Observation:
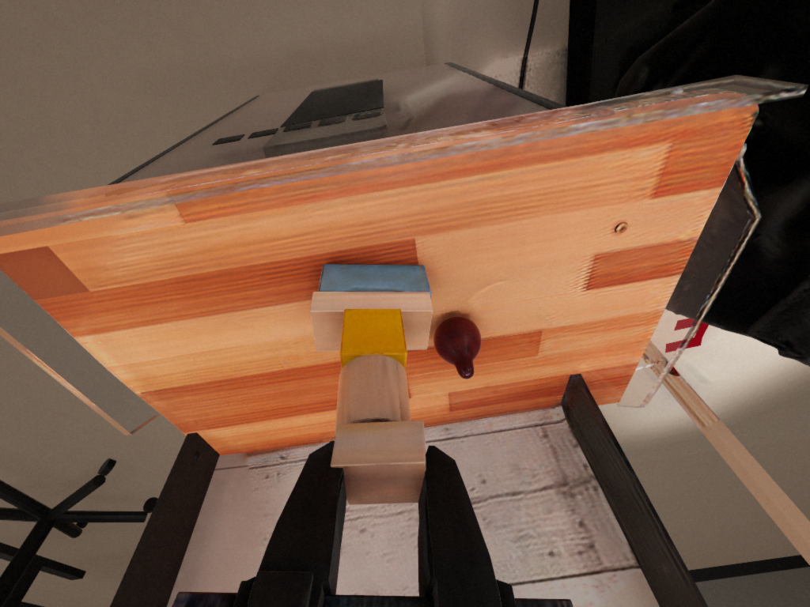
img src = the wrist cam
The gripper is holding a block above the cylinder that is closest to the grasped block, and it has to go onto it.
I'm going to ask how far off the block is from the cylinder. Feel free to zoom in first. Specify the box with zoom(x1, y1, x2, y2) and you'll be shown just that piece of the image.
zoom(290, 360, 460, 530)
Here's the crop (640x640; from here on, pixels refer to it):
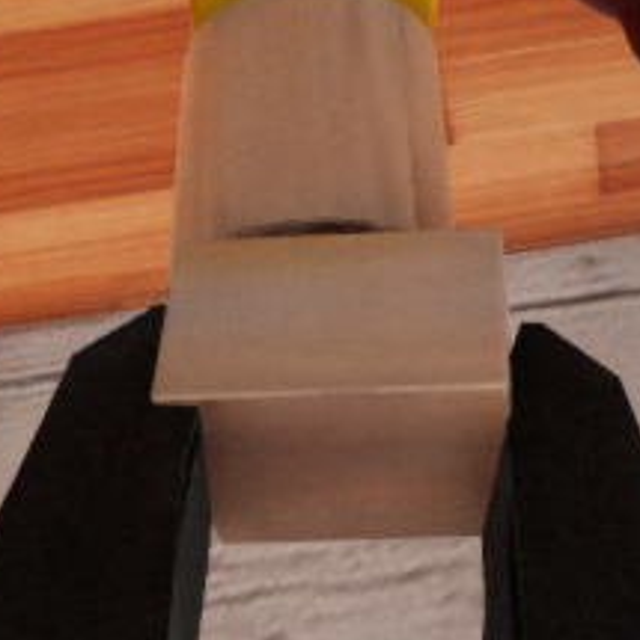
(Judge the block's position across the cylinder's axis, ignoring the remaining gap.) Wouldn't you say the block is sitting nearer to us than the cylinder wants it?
Yes
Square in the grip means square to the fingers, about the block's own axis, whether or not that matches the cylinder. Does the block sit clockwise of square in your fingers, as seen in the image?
No
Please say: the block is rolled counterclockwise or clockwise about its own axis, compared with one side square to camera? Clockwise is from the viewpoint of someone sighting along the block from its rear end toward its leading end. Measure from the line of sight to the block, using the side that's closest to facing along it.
Counterclockwise
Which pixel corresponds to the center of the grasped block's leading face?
[358, 315]
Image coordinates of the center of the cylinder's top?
[315, 303]
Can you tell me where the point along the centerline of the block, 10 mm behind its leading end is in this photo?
[353, 420]
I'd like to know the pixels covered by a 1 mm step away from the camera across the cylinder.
5.2
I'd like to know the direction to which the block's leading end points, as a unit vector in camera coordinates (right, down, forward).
[0.00, -0.63, 0.78]
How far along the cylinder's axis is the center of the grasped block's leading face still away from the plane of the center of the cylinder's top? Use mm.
2.4 mm
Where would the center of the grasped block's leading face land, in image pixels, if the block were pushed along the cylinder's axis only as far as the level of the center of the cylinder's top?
[357, 292]
